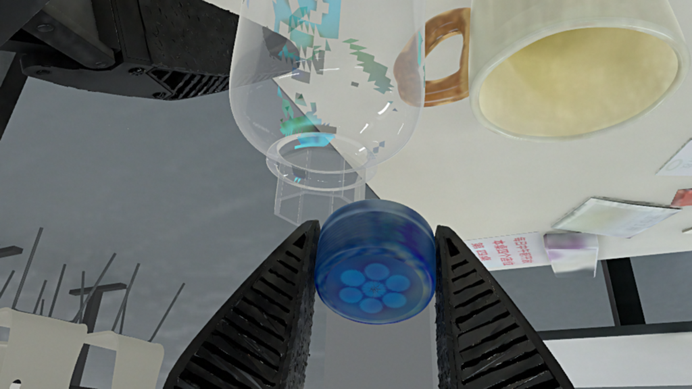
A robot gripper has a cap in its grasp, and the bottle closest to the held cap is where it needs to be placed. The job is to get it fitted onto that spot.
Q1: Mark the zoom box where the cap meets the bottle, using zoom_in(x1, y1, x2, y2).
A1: zoom_in(260, 0, 610, 350)
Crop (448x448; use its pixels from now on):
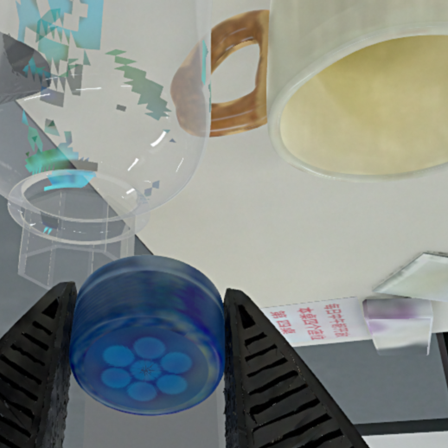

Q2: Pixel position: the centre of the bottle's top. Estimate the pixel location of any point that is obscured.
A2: [74, 271]

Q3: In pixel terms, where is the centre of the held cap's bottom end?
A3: [149, 310]

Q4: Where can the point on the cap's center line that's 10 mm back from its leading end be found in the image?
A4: [147, 345]

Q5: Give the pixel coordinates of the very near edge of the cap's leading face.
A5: [157, 253]

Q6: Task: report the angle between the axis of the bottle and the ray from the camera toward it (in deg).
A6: 66°

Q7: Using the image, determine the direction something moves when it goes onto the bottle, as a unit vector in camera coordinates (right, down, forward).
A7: [0.05, -0.89, 0.45]

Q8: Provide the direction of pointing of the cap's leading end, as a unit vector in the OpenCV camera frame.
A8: [0.09, -0.62, 0.78]

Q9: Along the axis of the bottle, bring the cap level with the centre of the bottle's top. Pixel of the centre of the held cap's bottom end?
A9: [149, 278]

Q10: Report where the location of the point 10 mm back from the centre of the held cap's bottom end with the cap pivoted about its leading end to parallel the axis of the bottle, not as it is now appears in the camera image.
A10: [147, 356]

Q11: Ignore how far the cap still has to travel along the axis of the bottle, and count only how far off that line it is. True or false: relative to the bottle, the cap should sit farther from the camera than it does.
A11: False

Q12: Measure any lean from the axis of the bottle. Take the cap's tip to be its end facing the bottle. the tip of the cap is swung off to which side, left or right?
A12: right

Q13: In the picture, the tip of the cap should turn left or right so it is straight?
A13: left

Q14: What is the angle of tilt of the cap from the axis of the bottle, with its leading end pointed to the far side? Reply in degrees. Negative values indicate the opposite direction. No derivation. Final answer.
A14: 25

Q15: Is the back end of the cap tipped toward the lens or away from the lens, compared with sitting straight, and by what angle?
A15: Toward the lens, 25°
